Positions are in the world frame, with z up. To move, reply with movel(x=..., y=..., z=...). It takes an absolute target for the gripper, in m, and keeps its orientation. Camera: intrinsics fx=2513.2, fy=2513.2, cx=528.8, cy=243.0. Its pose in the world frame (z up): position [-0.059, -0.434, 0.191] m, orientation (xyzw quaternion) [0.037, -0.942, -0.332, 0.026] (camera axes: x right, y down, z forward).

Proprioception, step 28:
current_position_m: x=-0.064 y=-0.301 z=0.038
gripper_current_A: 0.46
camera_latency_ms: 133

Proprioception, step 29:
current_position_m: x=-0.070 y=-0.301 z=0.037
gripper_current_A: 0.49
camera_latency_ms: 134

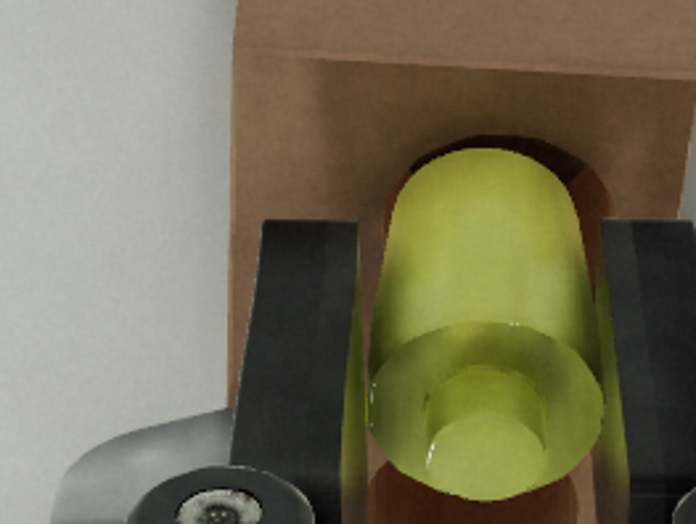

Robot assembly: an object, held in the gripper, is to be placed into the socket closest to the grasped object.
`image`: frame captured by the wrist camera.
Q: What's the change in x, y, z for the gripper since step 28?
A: x=-0.006 y=0.000 z=-0.001
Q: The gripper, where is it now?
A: x=-0.070 y=-0.301 z=0.037
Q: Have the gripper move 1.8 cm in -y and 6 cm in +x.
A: movel(x=-0.010, y=-0.319, z=0.037)
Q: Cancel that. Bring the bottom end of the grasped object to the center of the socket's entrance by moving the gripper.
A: movel(x=-0.072, y=-0.298, z=0.034)
